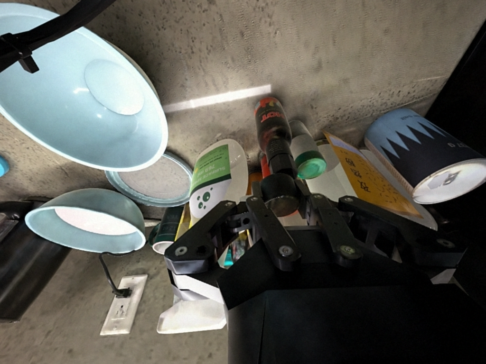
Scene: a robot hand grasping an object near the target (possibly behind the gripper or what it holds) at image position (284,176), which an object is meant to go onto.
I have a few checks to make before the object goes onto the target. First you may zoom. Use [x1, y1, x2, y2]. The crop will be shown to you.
[230, 130, 330, 230]
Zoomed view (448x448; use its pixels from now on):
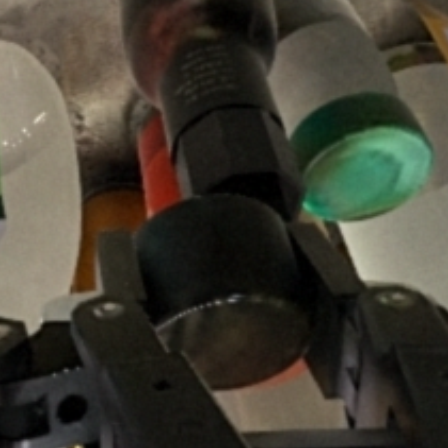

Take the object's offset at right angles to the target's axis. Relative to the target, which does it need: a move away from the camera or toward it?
away
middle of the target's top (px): (246, 209)
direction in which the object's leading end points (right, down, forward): [-0.04, -0.74, 0.68]
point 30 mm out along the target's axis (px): (274, 308)
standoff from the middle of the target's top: 20 mm
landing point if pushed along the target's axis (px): (190, 185)
